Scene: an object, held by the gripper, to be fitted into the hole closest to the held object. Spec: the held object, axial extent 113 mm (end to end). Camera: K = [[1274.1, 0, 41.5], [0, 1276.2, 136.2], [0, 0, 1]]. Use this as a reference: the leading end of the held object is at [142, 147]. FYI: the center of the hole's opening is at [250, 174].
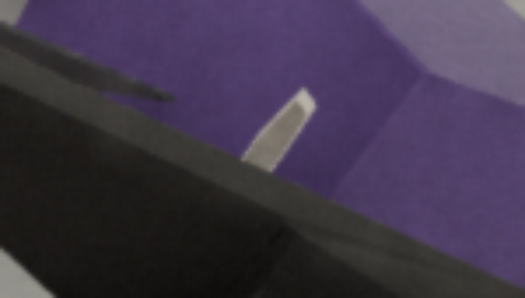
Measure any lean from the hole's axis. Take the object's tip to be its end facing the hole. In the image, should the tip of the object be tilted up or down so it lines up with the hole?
up
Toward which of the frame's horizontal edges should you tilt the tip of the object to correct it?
Toward the top edge
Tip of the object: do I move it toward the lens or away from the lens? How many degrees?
Away from the lens, 6°
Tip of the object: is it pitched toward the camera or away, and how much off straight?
Toward, 6°
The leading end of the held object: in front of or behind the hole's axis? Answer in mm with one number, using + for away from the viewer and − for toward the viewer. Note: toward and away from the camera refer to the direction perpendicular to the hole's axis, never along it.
10.5
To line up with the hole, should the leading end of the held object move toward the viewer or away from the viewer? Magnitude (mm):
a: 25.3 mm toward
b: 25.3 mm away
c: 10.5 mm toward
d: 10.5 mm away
c
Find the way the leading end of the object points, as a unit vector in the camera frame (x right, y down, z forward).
[0.85, 0.28, 0.44]
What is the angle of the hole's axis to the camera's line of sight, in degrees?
48
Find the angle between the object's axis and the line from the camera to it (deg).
59
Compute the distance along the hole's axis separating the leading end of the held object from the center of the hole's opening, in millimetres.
5.9
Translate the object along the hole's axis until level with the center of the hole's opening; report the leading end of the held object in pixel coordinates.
[185, 158]
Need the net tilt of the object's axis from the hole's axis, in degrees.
7
